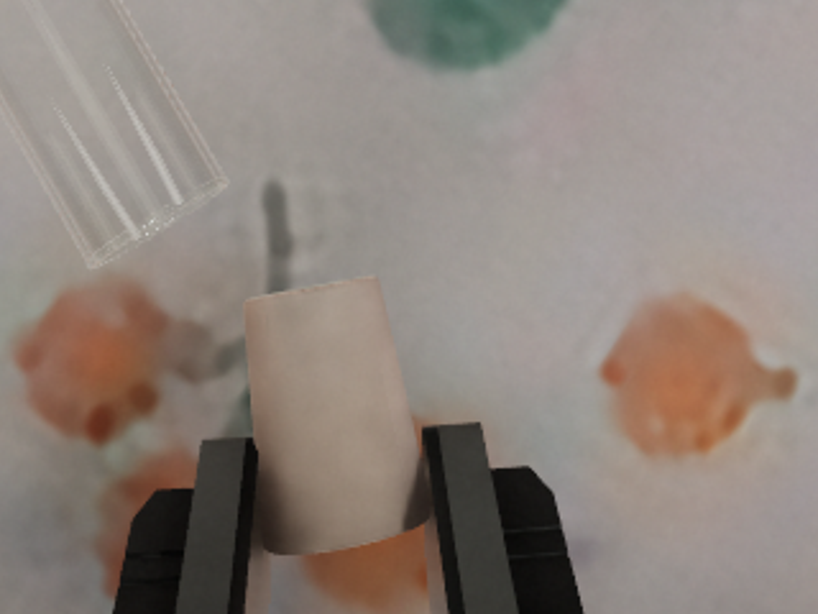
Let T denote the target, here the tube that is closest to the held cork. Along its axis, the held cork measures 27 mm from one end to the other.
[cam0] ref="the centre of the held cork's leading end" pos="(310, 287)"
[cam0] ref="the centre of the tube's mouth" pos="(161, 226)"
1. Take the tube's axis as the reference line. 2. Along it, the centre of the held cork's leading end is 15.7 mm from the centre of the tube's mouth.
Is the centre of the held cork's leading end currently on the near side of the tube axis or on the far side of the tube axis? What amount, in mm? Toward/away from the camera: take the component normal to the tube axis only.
Can't tell exactly from this view: probably between 25.0 mm to the near side and 4.0 mm to the near side. A closer look or another angle would help.
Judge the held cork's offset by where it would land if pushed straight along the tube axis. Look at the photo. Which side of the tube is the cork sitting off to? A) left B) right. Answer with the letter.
B
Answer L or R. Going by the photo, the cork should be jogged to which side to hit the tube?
L
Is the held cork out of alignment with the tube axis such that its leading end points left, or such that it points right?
Right
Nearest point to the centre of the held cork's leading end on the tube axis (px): (226, 338)
